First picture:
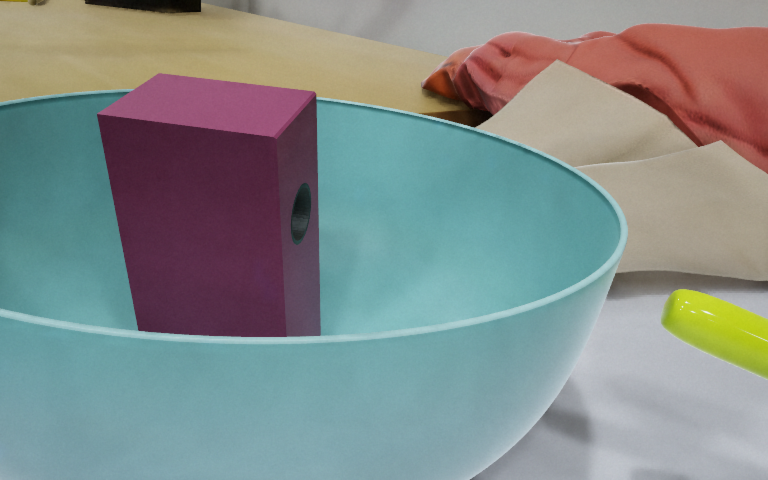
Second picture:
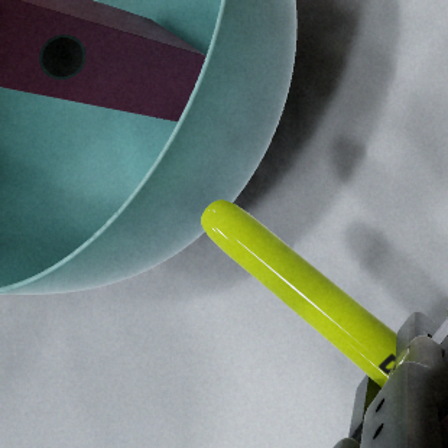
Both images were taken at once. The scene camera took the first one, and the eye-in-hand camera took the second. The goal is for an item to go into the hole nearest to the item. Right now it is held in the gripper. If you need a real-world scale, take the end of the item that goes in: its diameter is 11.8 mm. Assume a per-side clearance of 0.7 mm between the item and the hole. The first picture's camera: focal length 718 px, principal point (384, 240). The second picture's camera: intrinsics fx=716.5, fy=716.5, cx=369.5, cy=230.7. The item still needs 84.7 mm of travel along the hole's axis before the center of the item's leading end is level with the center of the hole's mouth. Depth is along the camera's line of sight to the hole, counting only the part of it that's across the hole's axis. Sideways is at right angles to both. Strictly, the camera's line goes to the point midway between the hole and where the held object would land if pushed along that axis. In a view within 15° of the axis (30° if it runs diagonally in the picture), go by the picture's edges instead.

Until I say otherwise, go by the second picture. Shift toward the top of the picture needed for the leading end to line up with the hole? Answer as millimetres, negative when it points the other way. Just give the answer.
6.3
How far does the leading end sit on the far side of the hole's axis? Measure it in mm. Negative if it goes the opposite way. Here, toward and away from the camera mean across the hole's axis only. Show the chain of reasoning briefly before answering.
The second picture: leading end at (211, 211), hole at (63, 57)
The first picture: leading end at (667, 306), hole at (301, 213)
Let g be the gap along the axis, d the offset away from the second picture's camera, and s the offset downward in the second picture
s ≈ 6.3 mm
In the second picture it looks 50.7 mm out along the axis: 0.53 g + 0.85 d - 0.02 s = 50.7
In the first picture it looks 79.4 mm out along the axis: 0.96 g + 0.03 d - 0.29 s = 79.4
Solving: g = 84.4 mm, d = 7.2 mm
Final answer: 7.2
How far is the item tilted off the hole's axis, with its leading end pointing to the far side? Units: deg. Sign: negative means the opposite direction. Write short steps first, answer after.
If it were straight, the item would be seen about 47° from end-on
It's seen about 62° from end-on
Its tail end leans 62 - 47 = 15° to the far side, so its leading end points to the near side
Final answer: -15
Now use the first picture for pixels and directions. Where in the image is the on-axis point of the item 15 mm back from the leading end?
(735, 335)
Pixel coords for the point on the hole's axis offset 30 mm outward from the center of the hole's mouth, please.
(423, 232)
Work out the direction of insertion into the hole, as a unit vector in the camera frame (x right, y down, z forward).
[-0.97, -0.15, 0.18]
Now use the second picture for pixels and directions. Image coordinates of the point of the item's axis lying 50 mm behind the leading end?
(354, 329)
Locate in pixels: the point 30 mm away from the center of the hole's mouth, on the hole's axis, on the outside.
(108, 95)
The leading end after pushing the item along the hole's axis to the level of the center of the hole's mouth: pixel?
(65, 85)
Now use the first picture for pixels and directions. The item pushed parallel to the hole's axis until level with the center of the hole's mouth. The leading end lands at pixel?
(289, 246)
